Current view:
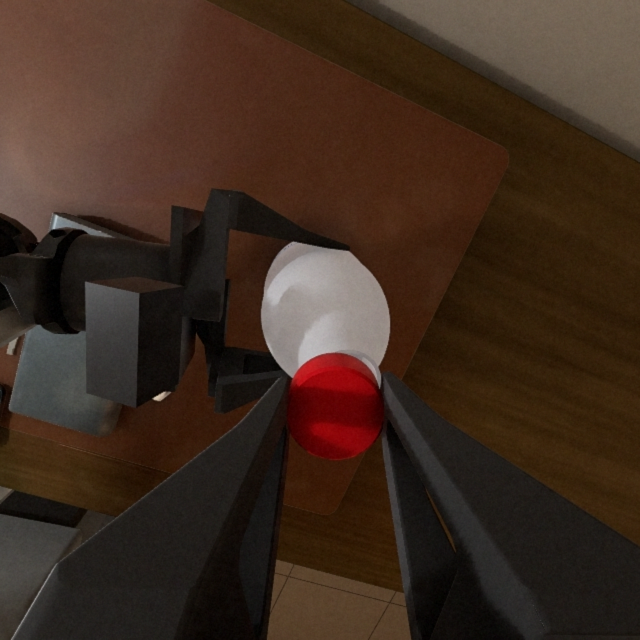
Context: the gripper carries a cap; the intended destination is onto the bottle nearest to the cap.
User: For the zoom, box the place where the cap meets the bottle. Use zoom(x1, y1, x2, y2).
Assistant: zoom(260, 310, 420, 470)
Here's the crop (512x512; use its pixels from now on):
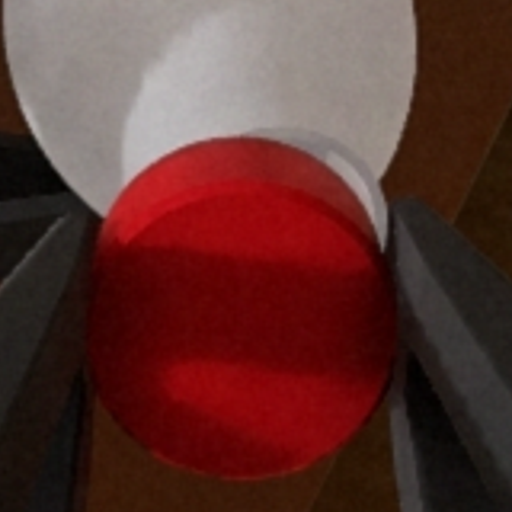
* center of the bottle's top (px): (276, 232)
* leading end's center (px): (237, 274)
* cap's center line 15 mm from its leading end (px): (241, 336)
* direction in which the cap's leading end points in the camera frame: [0.01, -0.18, 0.98]
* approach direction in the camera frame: [-0.07, -0.25, 0.97]
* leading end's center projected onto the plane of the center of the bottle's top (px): (235, 265)
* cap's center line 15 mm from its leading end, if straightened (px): (254, 346)

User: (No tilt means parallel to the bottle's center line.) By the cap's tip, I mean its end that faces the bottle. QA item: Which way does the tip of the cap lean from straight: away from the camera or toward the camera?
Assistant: The tip leans 5.2° away from the camera.

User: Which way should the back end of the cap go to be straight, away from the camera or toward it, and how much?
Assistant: Away from the camera, 5.2 degrees.

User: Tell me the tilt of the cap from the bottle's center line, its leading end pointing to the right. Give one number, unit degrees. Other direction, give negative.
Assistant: 3.4

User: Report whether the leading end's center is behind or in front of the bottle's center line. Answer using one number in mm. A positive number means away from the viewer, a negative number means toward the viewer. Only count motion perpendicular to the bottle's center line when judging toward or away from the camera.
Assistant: 2

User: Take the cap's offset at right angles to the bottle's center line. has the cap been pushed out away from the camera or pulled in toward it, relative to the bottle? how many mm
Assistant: pushed out away from the camera, 2 mm
